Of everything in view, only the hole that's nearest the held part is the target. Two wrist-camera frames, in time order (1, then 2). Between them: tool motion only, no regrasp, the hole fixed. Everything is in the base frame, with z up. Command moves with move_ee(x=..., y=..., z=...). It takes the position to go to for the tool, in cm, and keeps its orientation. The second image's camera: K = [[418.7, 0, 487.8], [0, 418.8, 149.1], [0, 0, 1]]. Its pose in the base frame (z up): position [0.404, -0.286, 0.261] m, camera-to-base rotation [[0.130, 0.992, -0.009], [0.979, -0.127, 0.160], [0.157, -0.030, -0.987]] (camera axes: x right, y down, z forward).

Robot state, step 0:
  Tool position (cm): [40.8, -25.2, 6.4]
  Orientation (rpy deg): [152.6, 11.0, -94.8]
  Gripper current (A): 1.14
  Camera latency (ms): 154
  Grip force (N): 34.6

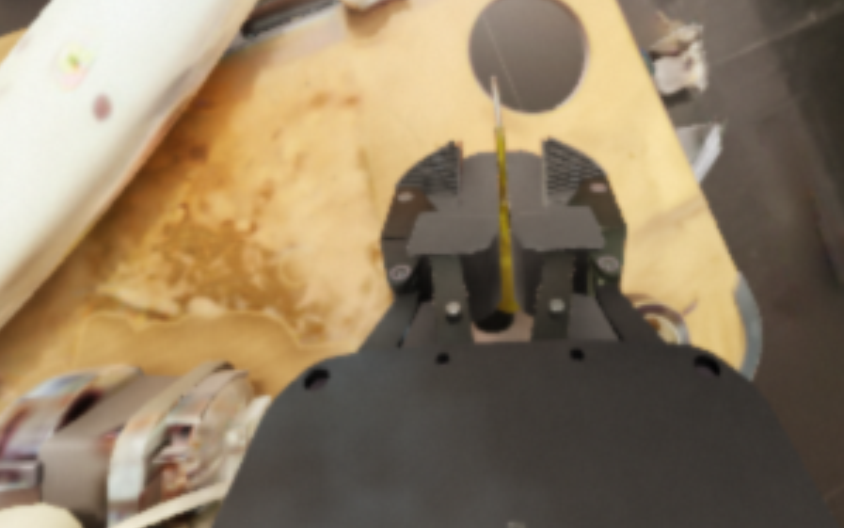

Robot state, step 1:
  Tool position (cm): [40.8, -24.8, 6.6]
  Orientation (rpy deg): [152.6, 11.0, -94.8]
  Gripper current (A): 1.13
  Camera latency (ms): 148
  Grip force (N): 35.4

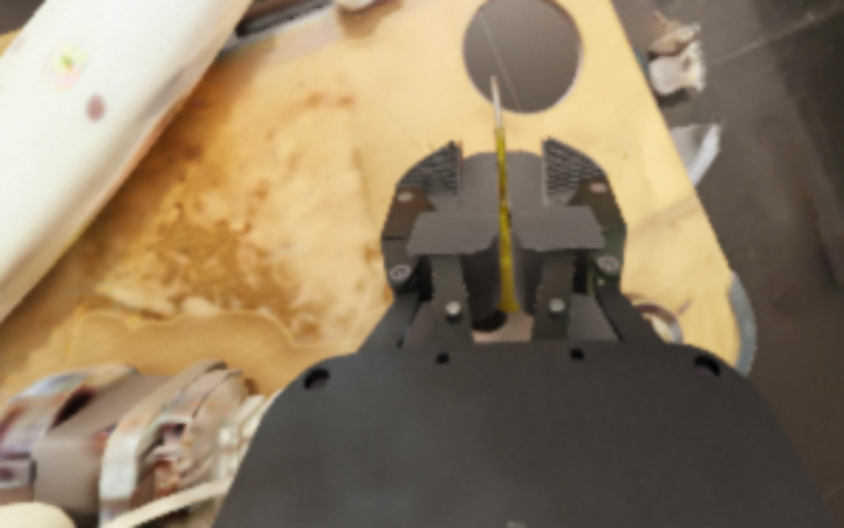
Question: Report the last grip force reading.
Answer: 35.4 N
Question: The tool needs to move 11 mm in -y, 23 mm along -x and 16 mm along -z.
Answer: move_ee(x=38.5, y=-25.9, z=5.0)
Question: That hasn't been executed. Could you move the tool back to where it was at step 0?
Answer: move_ee(x=40.8, y=-25.2, z=6.4)
